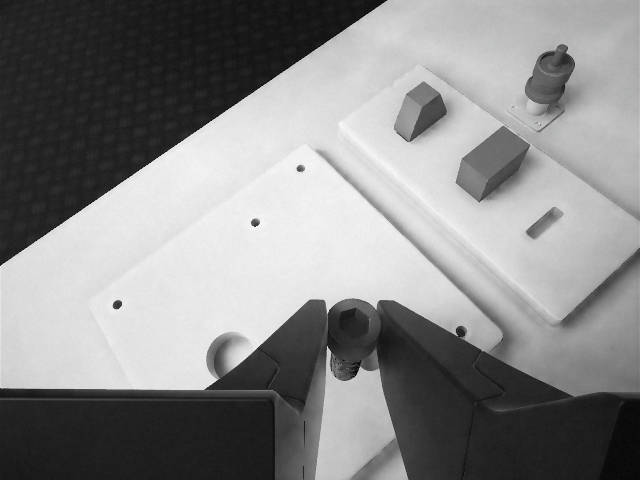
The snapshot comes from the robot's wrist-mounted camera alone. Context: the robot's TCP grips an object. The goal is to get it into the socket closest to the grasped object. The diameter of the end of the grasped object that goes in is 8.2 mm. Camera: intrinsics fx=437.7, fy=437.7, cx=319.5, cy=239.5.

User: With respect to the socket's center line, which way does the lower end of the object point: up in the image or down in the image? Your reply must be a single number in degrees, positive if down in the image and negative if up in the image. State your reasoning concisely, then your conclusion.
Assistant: Lower end at [344, 366]
20 mm back along its center line: [350, 336]
If it were straight, that would be at [337, 352]
The difference has a component of 16.3 px up in the image
At about 4.15 px/mm, that's 16.3 / 4.15 = 3.9 mm
Its rear end leans asin(3.9 / 20) = 11° that way, so its lower end points down in the image
Answer: 11
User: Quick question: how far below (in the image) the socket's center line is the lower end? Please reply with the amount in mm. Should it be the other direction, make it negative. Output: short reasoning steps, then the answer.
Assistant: Lower end at [344, 366], socket at [370, 357]
Gap along the axis ≈ 24.8 mm
Pushed straight in, it lands at [350, 378]
Its miss has a component of 20.8 px down in the image
Scale that way ≈ 3.08 px/mm
Offset = 20.8 / 3.08 = 6.8 mm
Answer: 6.8
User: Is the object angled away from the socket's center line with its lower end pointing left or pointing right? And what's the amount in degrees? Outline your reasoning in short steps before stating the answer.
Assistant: Lower end at [344, 366]
20 mm back along its center line: [350, 336]
If it were straight, that would be at [337, 352]
The difference has a component of 13.8 px right
At about 4.11 px/mm, that's 13.8 / 4.11 = 3.4 mm
Its rear end leans asin(3.4 / 20) = 10° that way, so its lower end points left
Answer: Left, 10°
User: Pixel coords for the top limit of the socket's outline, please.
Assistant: [370, 343]
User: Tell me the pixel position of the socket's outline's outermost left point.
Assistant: [357, 357]
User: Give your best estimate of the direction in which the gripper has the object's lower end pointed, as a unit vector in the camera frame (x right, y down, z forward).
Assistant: [-0.04, 0.60, 0.80]
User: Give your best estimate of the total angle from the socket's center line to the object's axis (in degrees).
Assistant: 15°
